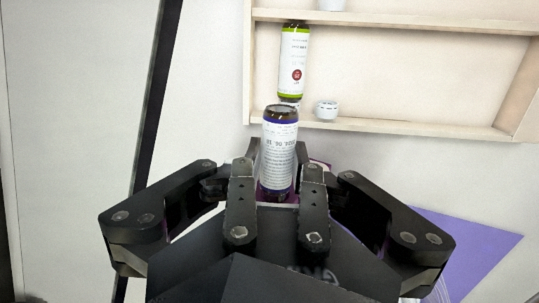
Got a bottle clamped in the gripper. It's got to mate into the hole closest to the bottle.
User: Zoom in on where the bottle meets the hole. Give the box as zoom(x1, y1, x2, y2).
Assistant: zoom(210, 90, 380, 260)
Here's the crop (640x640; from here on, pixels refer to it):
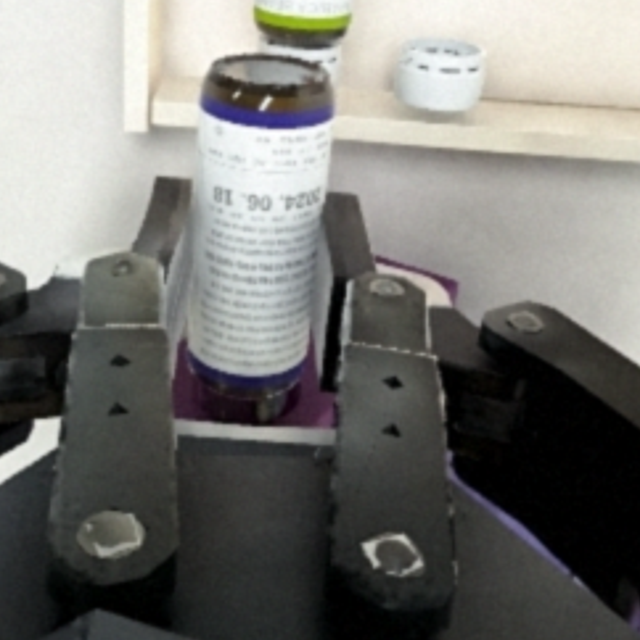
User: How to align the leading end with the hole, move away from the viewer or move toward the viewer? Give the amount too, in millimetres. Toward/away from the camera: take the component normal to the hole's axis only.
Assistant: away, 8.9 mm
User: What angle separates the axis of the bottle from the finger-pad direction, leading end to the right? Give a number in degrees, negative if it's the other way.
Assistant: 0
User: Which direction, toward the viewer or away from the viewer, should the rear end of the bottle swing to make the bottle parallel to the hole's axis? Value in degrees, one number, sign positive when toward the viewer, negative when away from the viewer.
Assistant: 0
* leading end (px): (242, 397)
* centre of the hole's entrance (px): (244, 387)
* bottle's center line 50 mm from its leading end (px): (261, 174)
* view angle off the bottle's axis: 54°
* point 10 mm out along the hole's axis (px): (247, 348)
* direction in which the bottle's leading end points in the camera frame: [-0.06, 0.90, 0.44]
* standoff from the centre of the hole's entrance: 3.7 mm
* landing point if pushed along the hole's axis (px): (241, 411)
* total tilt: 1°
